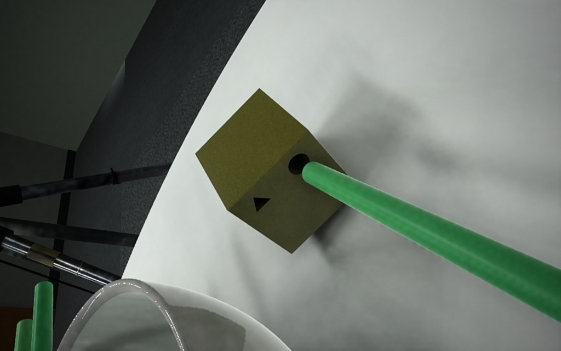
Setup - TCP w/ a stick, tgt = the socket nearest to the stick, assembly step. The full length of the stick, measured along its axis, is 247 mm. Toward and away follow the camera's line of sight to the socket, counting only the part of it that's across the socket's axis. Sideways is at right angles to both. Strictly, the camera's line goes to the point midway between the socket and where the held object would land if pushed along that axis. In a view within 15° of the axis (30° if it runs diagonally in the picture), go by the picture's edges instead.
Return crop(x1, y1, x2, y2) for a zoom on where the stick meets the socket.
crop(250, 110, 360, 220)
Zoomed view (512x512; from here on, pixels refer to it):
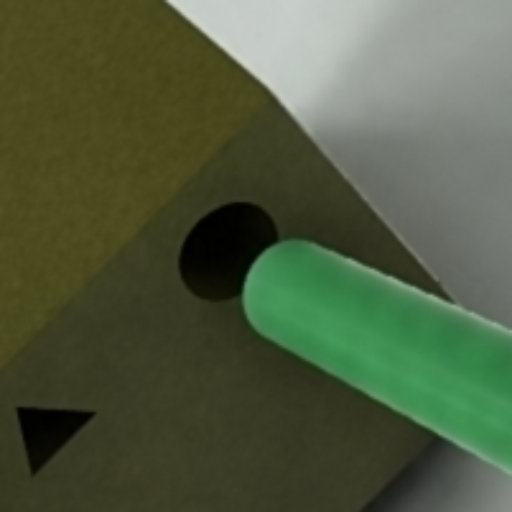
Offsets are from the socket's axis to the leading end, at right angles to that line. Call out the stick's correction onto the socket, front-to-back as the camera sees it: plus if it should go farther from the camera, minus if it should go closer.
+1.2 mm
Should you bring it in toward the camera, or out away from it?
Out away from it
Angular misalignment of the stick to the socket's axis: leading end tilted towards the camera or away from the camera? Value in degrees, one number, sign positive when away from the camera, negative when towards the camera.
13
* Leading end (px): (289, 290)
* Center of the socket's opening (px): (229, 252)
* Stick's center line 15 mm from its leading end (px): (395, 344)
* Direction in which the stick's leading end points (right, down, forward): [-0.41, -0.25, 0.87]
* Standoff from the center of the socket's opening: 9.2 mm
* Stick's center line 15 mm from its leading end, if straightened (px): (394, 397)
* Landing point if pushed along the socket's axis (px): (233, 233)
